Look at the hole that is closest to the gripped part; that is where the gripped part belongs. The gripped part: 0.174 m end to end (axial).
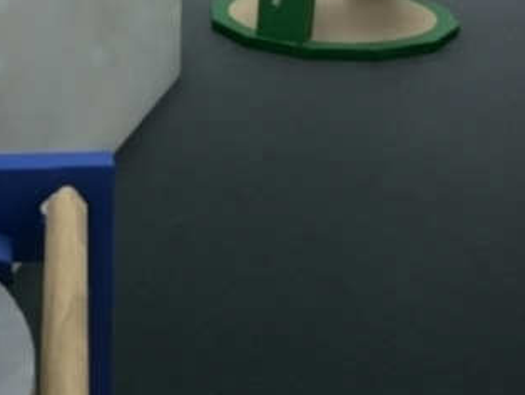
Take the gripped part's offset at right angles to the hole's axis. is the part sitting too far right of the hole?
yes
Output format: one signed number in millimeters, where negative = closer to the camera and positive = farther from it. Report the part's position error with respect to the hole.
-6.7
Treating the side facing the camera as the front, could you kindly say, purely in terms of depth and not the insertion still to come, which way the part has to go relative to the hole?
Toward the back
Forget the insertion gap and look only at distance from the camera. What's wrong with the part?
Too close to the camera.
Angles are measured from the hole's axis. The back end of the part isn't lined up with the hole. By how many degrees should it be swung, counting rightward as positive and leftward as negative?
+5°
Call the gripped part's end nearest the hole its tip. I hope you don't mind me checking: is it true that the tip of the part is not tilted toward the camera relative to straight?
No
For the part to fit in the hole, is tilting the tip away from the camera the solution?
Yes
